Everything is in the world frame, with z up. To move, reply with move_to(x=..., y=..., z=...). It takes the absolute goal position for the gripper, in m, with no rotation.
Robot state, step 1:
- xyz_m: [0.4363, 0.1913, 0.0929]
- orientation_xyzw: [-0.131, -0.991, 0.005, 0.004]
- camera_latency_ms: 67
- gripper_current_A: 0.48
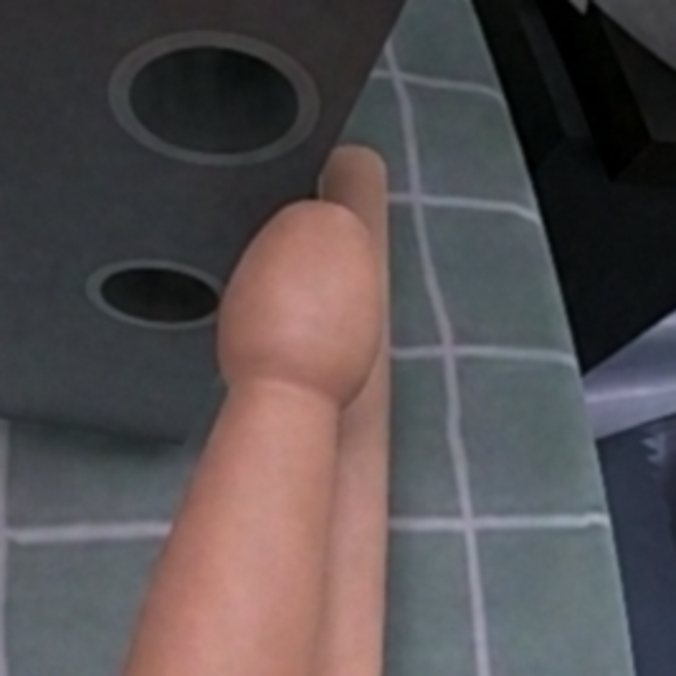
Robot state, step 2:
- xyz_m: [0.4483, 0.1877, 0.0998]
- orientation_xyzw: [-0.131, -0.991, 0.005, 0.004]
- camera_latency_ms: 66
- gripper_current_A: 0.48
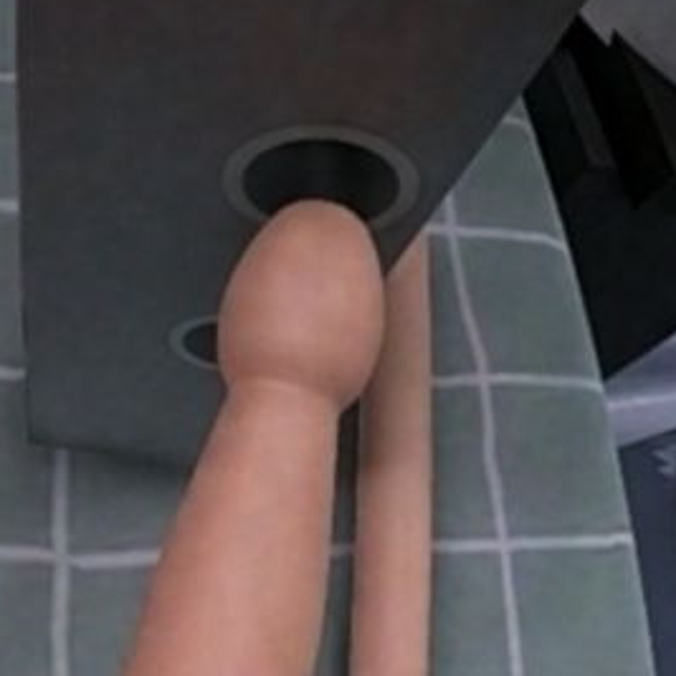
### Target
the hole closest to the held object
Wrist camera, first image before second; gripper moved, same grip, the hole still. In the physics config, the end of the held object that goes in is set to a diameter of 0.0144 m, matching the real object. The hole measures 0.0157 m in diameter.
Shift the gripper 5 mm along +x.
move_to(x=0.4533, y=0.1877, z=0.0998)
